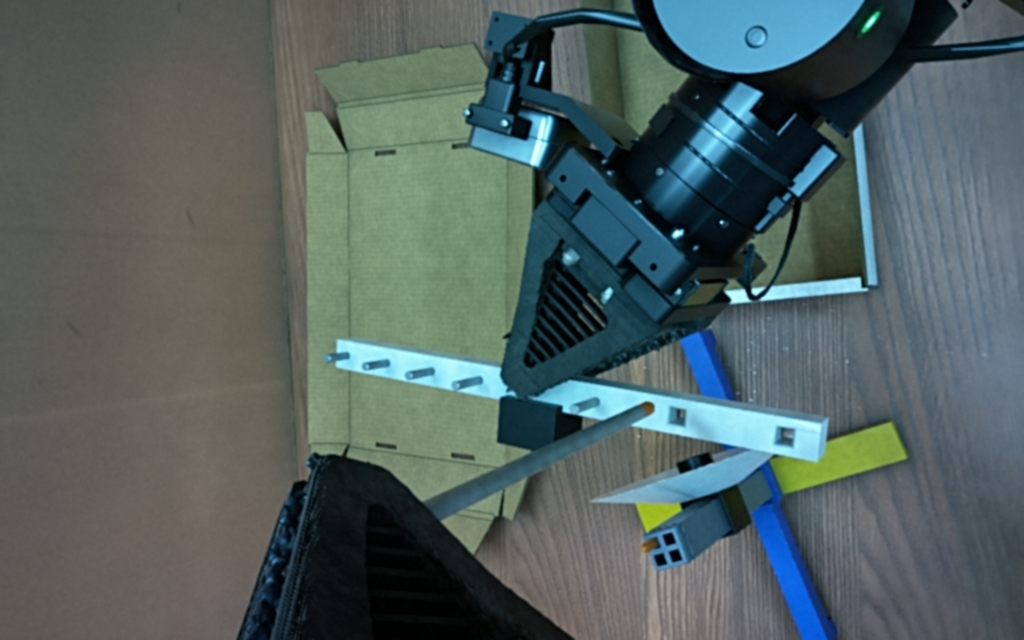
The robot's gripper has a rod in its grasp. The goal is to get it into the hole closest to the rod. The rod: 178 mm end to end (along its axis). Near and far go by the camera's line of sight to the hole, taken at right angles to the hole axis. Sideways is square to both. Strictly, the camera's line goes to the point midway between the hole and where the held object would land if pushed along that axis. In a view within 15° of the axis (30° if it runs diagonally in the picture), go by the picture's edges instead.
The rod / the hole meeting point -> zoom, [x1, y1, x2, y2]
[600, 350, 700, 450]
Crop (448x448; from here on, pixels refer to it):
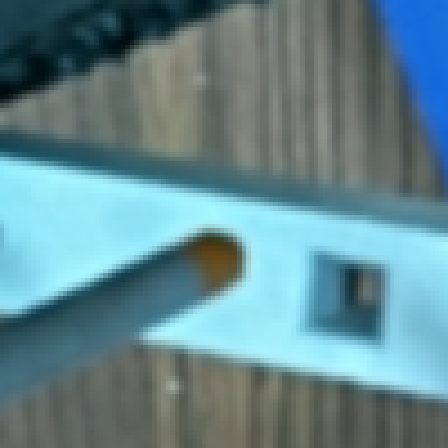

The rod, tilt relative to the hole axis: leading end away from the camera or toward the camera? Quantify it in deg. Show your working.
If it were straight, the rod would be seen about 22° from end-on
It's seen about 22° from end-on
Its rear end leans 22 - 22 = 0°
Answer: 0°

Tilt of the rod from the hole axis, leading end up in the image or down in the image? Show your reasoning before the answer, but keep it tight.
Leading end at (233, 252)
30 mm back along its center line: (95, 318)
If it were straight, that would be at (88, 307)
The difference has a component of 12.9 px down in the image
At about 13.89 px/mm, that's 12.9 / 13.89 = 0.9 mm
Its rear end leans asin(0.9 / 30) = 2° that way, so its leading end points up in the image
Answer: up

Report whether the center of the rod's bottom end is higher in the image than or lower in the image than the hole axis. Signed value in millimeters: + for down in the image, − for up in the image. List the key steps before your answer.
Leading end at (233, 252), hole at (344, 299)
Gap along the axis ≈ 22.2 mm
Pushed straight in, it lands at (324, 218)
Its miss has a component of 82.5 px up in the image
Scale that way ≈ 11.9 px/mm
Offset = 82.5 / 11.9 = 6.9 mm
Answer: -6.9

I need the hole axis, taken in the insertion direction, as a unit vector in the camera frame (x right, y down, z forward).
[0.50, -0.04, 0.86]

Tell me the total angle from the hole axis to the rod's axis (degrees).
2
